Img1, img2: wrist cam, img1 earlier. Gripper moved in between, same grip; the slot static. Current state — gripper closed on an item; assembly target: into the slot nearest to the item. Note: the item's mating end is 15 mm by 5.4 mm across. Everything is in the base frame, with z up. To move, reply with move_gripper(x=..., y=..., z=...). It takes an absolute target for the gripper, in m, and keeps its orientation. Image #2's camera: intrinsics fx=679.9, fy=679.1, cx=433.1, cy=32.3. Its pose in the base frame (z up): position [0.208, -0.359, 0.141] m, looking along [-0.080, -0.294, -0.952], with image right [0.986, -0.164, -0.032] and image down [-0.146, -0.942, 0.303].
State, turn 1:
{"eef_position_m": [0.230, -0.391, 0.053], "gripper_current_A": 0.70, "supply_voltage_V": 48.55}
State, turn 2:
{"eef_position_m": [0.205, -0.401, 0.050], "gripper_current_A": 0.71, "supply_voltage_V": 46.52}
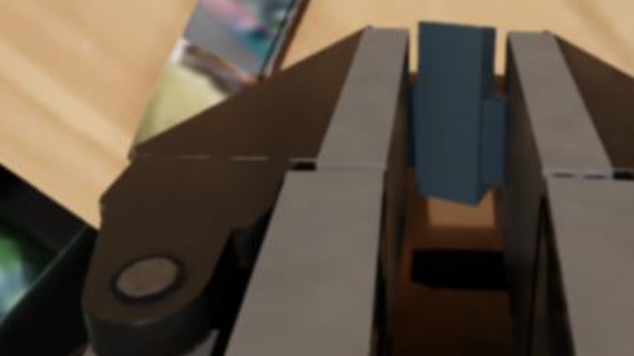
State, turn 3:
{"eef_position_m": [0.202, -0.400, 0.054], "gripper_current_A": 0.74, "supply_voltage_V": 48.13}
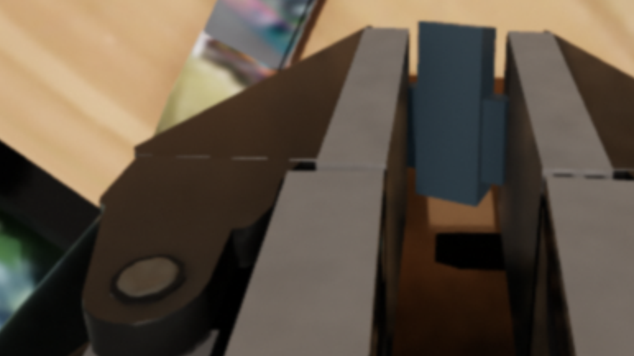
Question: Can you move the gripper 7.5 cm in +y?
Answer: move_gripper(x=0.202, y=-0.325, z=0.054)
